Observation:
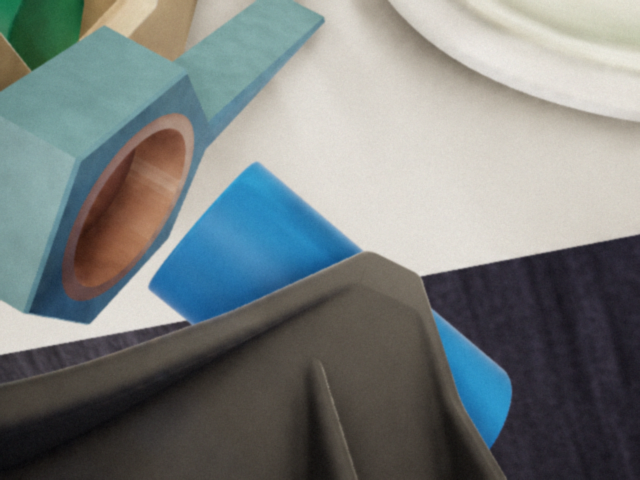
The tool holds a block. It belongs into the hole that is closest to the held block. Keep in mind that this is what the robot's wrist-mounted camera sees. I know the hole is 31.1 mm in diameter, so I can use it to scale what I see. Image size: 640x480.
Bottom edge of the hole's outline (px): (87, 286)
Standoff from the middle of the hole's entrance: 11 mm
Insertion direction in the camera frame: [-0.87, -0.49, 0.09]
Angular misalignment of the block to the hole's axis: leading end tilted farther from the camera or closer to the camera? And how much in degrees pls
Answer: 11.7° closer
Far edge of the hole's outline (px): (160, 222)
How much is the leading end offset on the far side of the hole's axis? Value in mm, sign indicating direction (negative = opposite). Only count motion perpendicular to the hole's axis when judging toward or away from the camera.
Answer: 2
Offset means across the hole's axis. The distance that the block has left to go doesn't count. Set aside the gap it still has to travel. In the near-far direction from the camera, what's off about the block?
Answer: It's too far from the camera.
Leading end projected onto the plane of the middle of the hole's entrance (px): (149, 193)
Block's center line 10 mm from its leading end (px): (246, 259)
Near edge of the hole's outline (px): (100, 191)
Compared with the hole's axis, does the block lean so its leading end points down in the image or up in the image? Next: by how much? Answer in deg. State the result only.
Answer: 10.0° up
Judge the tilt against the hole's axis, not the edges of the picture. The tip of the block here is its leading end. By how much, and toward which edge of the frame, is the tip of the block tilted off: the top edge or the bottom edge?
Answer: 10.0° toward the top edge
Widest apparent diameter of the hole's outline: 182 px
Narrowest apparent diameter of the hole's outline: 68 px
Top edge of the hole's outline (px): (180, 132)
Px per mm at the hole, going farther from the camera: 2.1
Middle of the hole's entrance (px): (134, 208)
